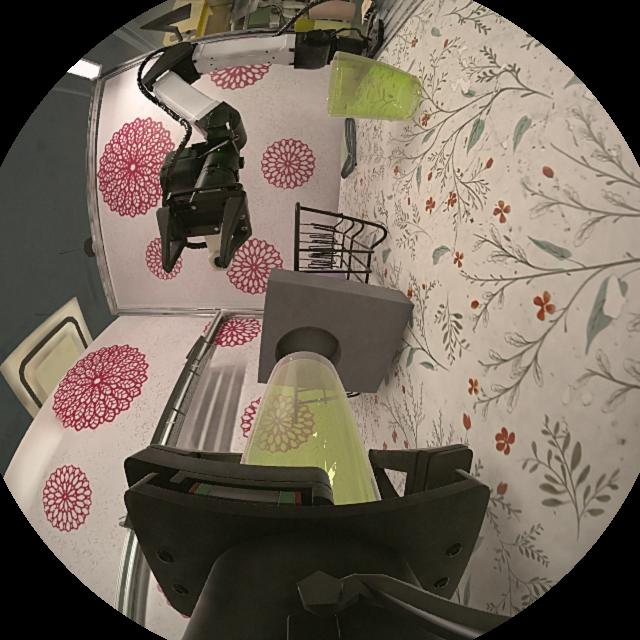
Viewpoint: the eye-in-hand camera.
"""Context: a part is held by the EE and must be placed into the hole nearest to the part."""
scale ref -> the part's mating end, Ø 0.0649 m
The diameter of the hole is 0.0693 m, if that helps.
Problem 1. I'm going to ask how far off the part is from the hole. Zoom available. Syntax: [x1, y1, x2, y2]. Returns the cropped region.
[150, 310, 390, 550]
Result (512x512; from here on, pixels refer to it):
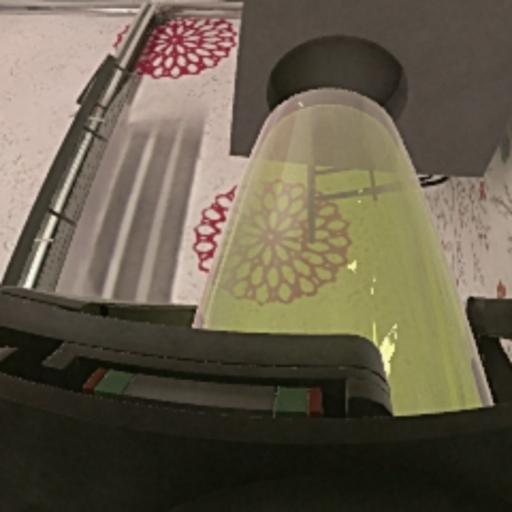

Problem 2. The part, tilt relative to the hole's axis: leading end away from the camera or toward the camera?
away

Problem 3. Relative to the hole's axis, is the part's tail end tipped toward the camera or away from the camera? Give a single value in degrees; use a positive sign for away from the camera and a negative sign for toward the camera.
-5.2

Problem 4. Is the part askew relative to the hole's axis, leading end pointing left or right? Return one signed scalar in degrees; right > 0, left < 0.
+1.1

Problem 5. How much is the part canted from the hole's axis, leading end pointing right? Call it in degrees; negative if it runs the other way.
+1.1
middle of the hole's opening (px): (337, 96)
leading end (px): (329, 144)
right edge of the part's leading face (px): (397, 141)
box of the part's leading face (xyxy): [261, 86, 396, 194]
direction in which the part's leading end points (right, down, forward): [-0.06, -0.40, 0.91]
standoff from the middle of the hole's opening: 34.5 mm
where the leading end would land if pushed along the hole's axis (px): (327, 96)
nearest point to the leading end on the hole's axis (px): (341, 144)
